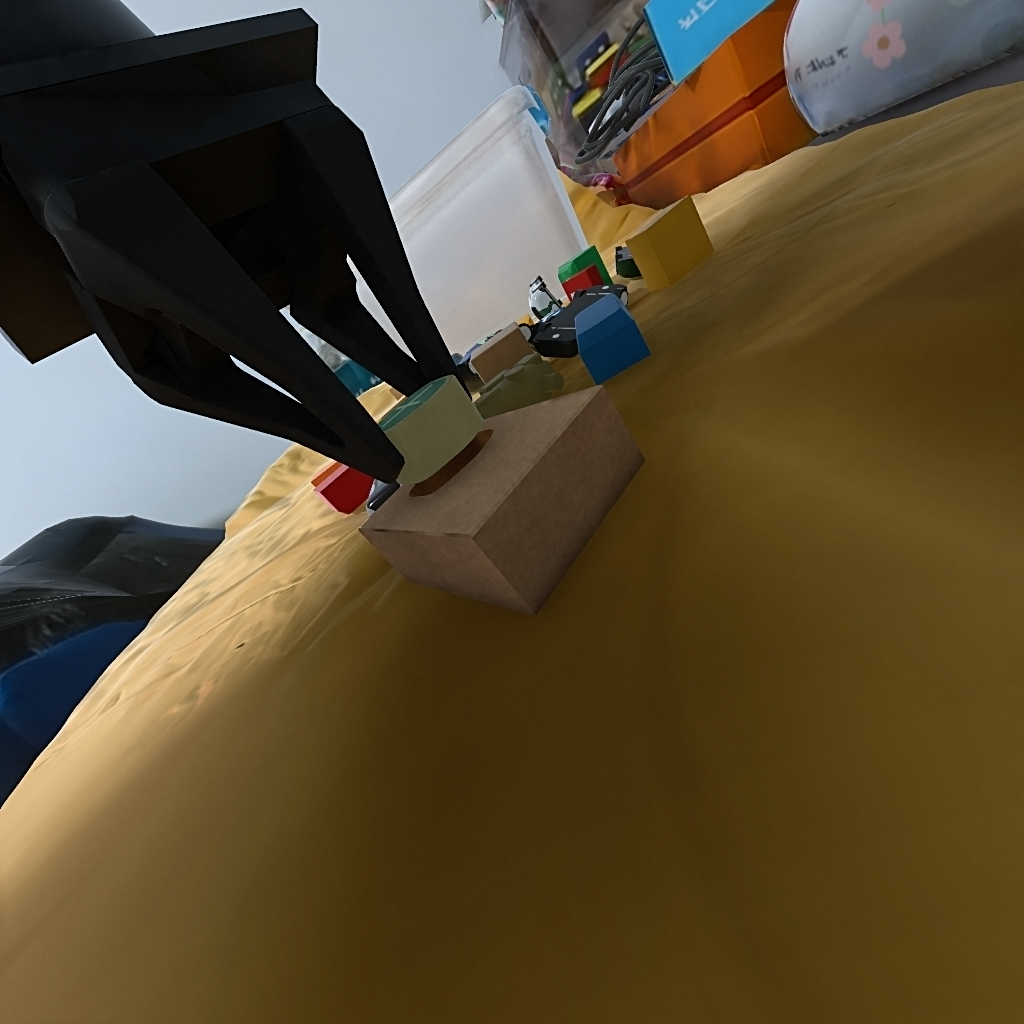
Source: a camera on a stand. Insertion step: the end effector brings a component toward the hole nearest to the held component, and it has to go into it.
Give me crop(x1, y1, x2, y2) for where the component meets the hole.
crop(360, 390, 550, 580)
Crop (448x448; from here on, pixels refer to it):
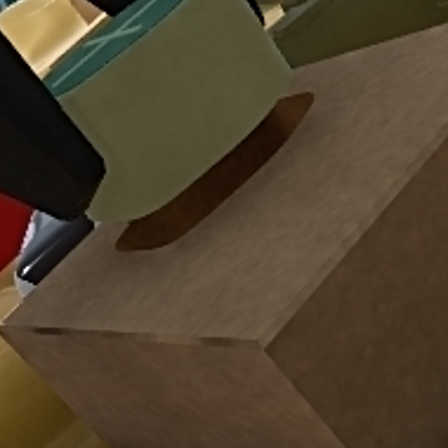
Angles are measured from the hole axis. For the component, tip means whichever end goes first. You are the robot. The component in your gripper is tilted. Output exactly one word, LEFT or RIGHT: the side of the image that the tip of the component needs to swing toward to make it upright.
RIGHT
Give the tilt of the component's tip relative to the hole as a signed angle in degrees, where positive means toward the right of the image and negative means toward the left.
-2°
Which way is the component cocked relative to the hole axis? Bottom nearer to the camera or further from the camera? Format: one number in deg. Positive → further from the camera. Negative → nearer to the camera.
3
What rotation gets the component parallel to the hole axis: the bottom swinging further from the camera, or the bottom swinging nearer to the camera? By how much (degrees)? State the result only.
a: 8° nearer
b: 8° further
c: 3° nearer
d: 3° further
c
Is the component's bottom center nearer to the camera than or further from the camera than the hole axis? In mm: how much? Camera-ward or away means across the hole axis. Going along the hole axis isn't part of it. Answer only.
0.9 mm nearer
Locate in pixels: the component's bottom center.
[192, 142]
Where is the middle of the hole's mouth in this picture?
[215, 169]
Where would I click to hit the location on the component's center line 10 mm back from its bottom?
[144, 77]
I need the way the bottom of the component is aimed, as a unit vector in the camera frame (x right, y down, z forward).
[0.51, 0.73, 0.45]
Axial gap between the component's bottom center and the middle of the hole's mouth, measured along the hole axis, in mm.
4.8 mm
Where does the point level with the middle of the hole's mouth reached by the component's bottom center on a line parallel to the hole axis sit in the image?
[215, 172]
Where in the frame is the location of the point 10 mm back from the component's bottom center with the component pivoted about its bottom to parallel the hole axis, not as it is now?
[142, 79]
